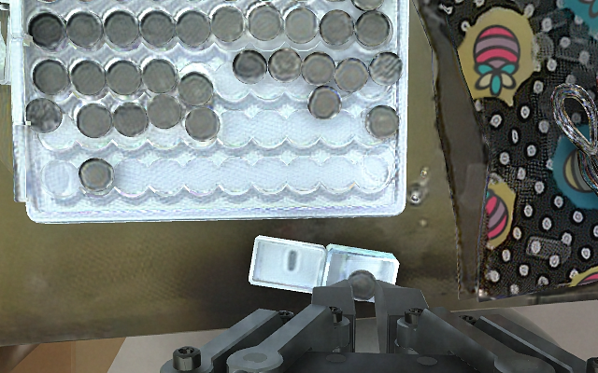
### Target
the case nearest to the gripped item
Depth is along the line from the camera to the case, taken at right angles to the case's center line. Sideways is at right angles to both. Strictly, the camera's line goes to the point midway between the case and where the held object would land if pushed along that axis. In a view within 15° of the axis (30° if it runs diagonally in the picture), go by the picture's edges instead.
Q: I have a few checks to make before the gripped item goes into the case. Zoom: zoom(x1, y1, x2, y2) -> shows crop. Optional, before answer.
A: zoom(310, 200, 440, 330)
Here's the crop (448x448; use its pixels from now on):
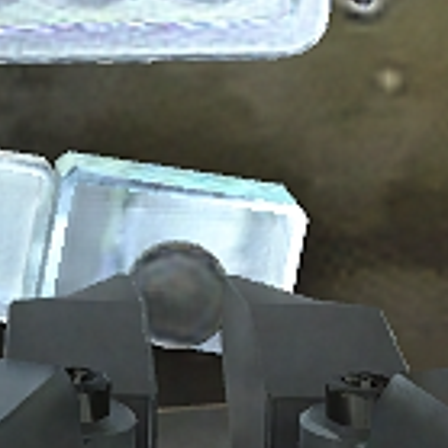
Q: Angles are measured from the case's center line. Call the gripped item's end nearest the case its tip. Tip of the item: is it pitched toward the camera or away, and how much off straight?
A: Away, 8°
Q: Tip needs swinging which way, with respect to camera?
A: Toward the camera.
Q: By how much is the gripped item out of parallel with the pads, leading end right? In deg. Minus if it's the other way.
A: 0
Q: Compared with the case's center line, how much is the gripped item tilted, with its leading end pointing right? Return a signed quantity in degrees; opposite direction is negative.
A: 3
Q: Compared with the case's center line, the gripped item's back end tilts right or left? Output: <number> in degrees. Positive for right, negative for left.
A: -3
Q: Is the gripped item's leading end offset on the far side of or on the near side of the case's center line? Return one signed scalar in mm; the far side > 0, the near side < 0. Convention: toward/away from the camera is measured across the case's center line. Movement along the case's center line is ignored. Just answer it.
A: 2.1
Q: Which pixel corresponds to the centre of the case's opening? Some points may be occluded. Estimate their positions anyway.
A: (172, 266)
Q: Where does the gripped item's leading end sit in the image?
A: (176, 291)
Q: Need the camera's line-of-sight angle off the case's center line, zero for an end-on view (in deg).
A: 19
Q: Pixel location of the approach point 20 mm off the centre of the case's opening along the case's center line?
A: (202, 324)
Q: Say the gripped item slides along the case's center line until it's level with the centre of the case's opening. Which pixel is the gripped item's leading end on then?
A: (174, 285)
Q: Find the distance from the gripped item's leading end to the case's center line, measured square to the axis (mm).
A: 2.3
